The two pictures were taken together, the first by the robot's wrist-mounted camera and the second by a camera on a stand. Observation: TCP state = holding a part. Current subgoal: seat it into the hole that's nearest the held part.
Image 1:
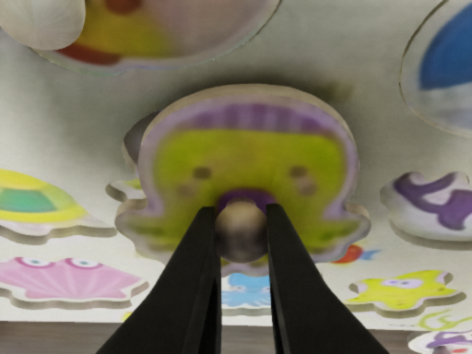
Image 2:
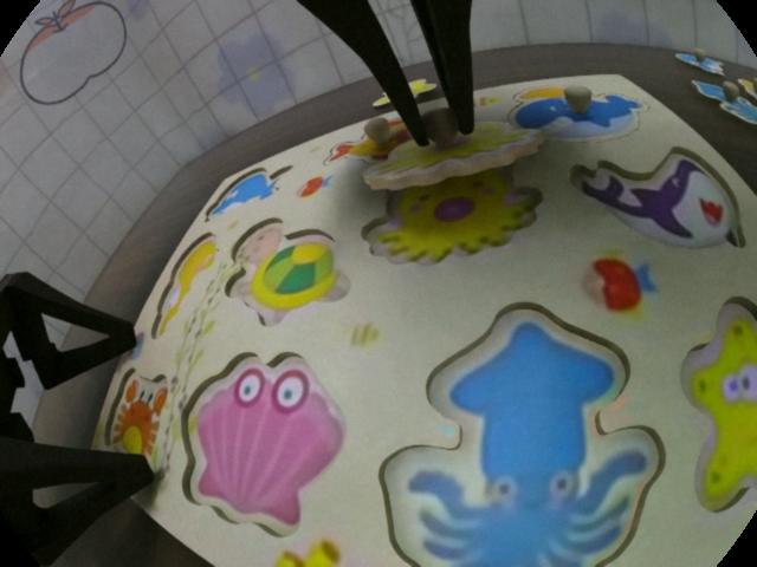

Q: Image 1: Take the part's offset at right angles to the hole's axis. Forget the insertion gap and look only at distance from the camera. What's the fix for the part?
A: Move it away from the camera.

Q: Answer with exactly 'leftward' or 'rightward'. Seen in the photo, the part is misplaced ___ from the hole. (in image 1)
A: rightward

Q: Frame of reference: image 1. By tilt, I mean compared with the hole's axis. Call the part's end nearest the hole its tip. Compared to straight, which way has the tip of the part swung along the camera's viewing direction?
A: Away from the camera

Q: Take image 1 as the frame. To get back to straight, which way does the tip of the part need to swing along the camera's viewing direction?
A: Toward the camera

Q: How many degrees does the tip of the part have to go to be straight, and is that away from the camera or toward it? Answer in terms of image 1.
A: 14°, toward the camera
